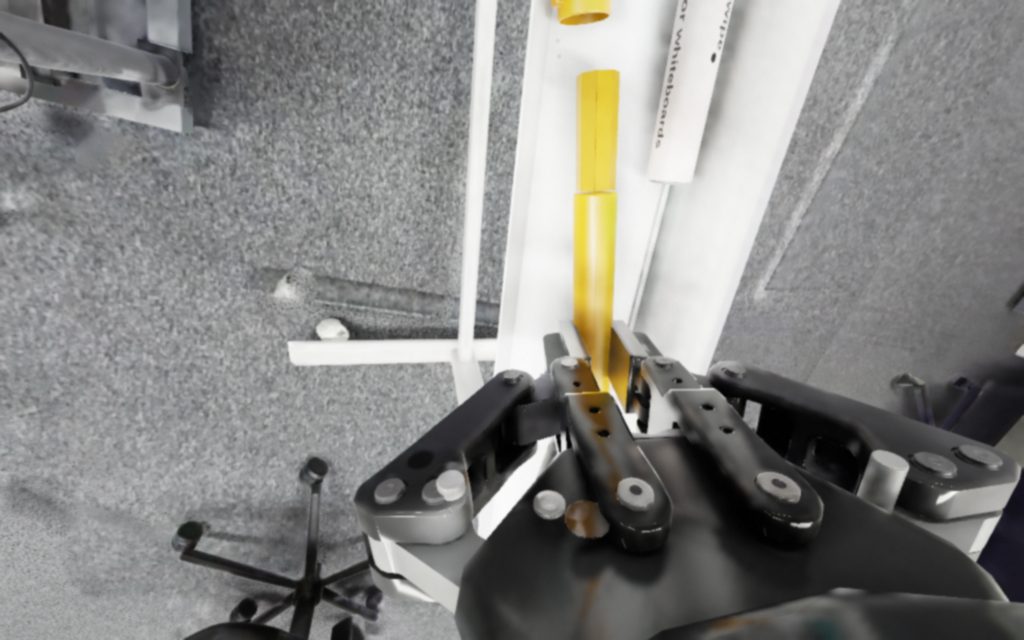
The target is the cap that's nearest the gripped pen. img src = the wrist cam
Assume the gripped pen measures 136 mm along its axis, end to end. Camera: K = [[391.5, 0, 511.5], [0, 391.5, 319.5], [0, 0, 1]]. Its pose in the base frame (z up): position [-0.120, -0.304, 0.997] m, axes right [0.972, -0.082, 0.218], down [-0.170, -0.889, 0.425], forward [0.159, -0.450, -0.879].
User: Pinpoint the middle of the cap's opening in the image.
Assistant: (584, 19)
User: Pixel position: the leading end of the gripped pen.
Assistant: (597, 74)
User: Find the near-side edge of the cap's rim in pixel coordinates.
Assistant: (583, 13)
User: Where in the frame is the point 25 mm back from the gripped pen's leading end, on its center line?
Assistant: (596, 158)
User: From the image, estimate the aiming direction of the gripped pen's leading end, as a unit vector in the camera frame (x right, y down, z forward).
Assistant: [-0.05, -0.93, -0.36]
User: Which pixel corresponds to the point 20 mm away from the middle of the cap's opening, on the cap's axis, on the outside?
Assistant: (584, 94)
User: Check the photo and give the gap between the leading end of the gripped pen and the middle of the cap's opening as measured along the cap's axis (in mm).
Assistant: 14.7
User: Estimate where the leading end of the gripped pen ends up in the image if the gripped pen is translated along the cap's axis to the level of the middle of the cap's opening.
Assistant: (598, 18)
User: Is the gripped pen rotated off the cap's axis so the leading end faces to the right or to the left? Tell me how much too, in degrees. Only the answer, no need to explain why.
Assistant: 1° right
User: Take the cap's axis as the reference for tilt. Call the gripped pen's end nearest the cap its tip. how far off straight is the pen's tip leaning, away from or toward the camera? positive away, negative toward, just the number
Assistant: +6°
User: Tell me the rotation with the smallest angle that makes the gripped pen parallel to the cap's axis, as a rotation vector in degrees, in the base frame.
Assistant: [5, 0, 3]
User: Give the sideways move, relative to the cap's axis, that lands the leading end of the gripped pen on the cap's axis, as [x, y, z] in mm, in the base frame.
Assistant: [-4.6, 0.0, -0.3]
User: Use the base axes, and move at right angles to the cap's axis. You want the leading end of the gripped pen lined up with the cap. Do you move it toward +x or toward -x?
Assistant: -x
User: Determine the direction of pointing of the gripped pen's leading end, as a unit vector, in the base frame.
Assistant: [0.05, 0.99, -0.09]
